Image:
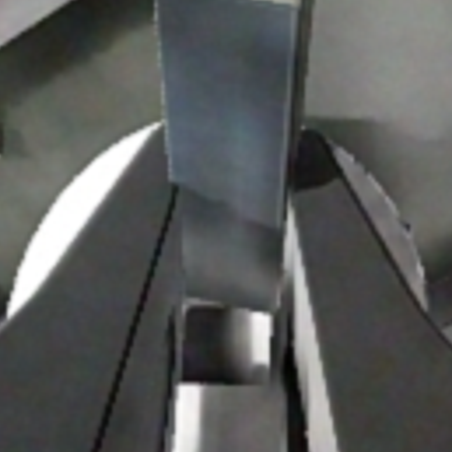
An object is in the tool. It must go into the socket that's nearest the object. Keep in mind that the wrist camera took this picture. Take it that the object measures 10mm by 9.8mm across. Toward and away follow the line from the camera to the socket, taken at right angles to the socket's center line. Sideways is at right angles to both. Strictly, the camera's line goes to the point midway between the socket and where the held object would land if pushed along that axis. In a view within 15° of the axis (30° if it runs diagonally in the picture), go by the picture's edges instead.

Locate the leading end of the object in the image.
[236, 254]
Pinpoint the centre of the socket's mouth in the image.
[215, 319]
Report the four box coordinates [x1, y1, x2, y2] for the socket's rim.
[155, 258, 271, 385]
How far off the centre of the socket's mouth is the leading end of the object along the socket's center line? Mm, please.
4.4 mm
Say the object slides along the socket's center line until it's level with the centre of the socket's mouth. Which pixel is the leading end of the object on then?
[241, 269]
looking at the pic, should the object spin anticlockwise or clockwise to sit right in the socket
anticlockwise
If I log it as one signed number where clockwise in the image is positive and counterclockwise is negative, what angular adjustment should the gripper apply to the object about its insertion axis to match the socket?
-9.4°
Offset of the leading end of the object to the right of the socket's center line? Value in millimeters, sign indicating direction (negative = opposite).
4.1
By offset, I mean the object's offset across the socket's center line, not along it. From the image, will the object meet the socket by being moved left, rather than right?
Yes
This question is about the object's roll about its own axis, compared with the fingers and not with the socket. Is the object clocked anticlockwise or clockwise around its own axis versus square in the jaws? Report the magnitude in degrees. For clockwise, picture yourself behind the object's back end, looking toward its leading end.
Clockwise, 9.2°
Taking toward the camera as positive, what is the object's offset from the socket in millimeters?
-3.4 mm
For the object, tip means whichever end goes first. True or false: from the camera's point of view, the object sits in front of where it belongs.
False
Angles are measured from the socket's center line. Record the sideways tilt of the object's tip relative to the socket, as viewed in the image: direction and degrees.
Left, 6.0°
